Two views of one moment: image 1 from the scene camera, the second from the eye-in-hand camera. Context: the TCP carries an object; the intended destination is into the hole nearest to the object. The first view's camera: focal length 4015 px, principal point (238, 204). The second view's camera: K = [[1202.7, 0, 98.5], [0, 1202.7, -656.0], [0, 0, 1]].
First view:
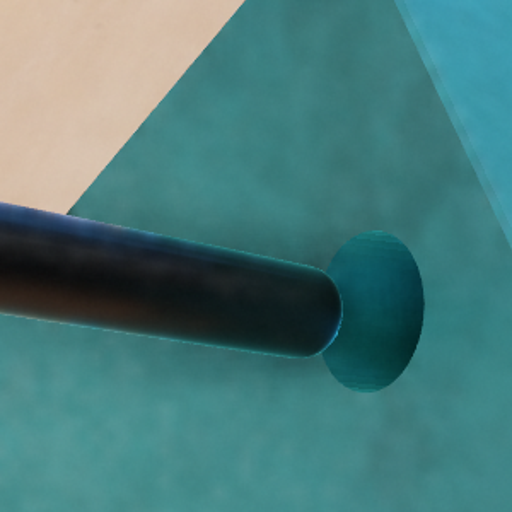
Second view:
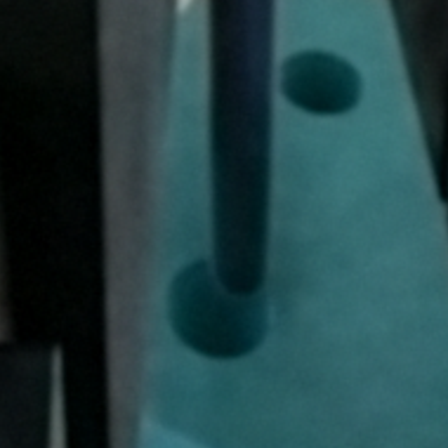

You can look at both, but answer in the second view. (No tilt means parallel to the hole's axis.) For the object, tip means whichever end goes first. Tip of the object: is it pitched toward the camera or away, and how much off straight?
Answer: Away, 3.7°

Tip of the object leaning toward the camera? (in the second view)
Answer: No

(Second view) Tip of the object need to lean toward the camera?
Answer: Yes

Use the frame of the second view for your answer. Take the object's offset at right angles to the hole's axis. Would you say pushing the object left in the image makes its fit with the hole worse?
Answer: No

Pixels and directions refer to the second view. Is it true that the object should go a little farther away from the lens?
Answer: No

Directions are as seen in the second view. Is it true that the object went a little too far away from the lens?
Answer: Yes
